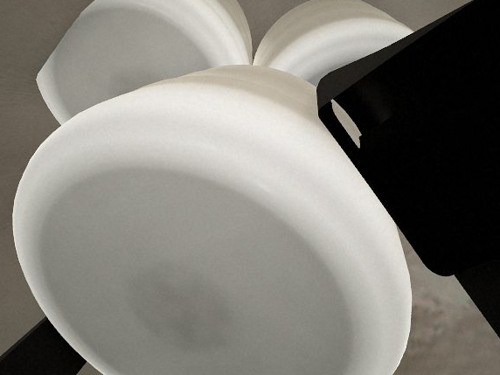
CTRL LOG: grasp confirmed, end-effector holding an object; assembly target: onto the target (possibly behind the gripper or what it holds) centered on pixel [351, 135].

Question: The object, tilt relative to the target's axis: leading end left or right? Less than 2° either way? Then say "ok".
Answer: Right
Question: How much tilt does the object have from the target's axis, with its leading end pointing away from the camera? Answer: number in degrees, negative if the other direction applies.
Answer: 17
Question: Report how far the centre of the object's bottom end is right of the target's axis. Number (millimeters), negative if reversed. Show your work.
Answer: Leading end at [244, 192], target at [351, 135]
Gap along the axis ≈ 18.8 mm
Pushed straight on, it lands at [246, 144]
Its miss has a component of 104.4 px left
Scale that way ≈ 3.79 px/mm
Offset = 104.4 / 3.79 = 27.5 mm
So: -27.5
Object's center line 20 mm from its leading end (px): [213, 252]
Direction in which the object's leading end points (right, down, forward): [0.24, -0.39, 0.89]
